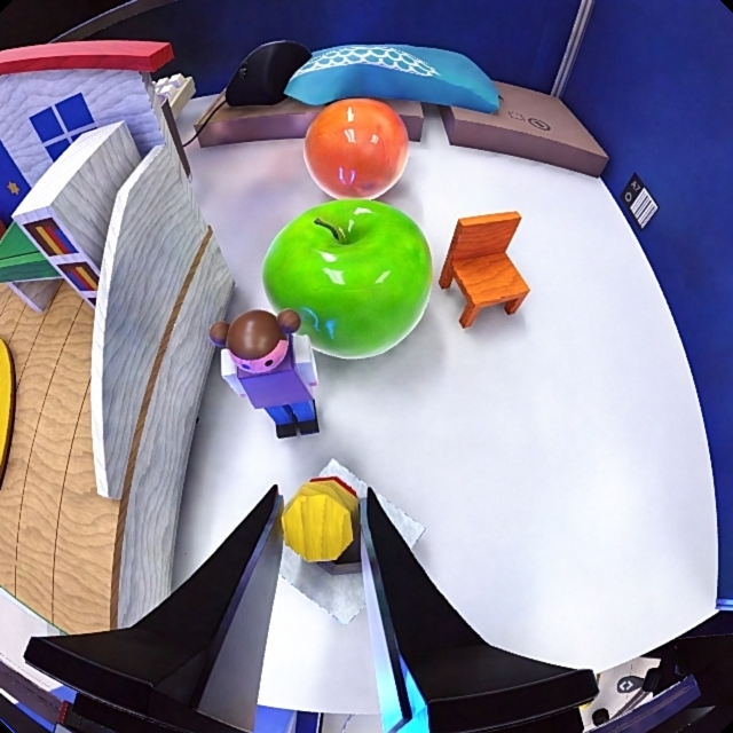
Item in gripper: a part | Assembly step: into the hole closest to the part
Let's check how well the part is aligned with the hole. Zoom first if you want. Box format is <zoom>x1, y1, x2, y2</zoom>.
<zoom>230, 350, 490, 610</zoom>
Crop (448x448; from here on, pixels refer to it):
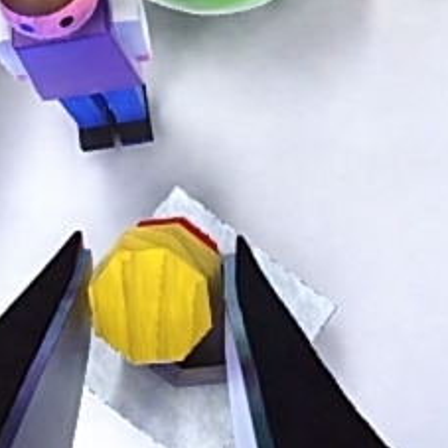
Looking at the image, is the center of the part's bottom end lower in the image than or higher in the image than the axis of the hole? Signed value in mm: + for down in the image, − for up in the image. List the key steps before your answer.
Leading end at [169, 266], hole at [196, 319]
Gap along the axis ≈ 4.8 mm
Pushed straight in, it lands at [170, 267]
Its miss has a component of 51.7 px up in the image
Scale that way ≈ 4.49 px/mm
Offset = 51.7 / 4.49 = 11.5 mm
So: -11.5
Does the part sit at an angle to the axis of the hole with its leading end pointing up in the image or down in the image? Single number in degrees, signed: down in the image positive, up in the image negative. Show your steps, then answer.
Leading end at [169, 266]
30 mm back along its center line: [154, 297]
If it were straight, that would be at [154, 261]
The difference has a component of 36.4 px down in the image
At about 6.02 px/mm, that's 36.4 / 6.02 = 6.0 mm
Its rear end leans asin(6.0 / 30) = 12° that way, so its leading end points up in the image
So: -12
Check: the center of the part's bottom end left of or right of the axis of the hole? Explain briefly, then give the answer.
Leading end at [169, 266], hole at [196, 319]
Gap along the axis ≈ 4.8 mm
Pushed straight in, it lands at [170, 267]
Its miss has a component of 25.8 px left
Scale that way ≈ 4.63 px/mm
Offset = 25.8 / 4.63 = 5.6 mm
So: left
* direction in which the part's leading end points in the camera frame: [-0.03, 0.22, 0.98]
